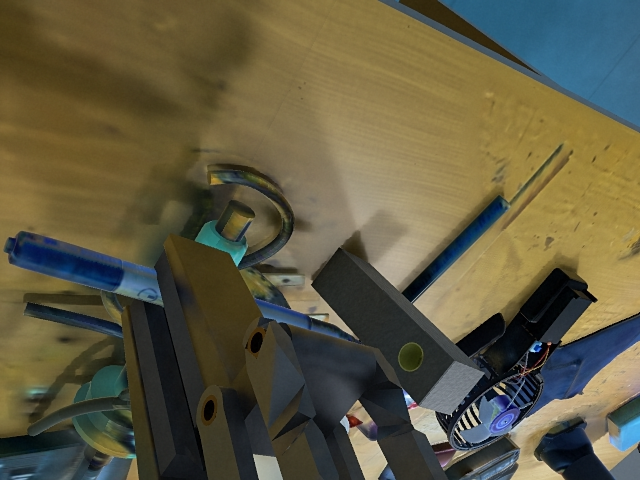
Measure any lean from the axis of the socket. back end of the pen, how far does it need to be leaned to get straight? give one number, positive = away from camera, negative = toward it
-11°
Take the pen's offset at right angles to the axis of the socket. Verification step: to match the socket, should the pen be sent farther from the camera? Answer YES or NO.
NO
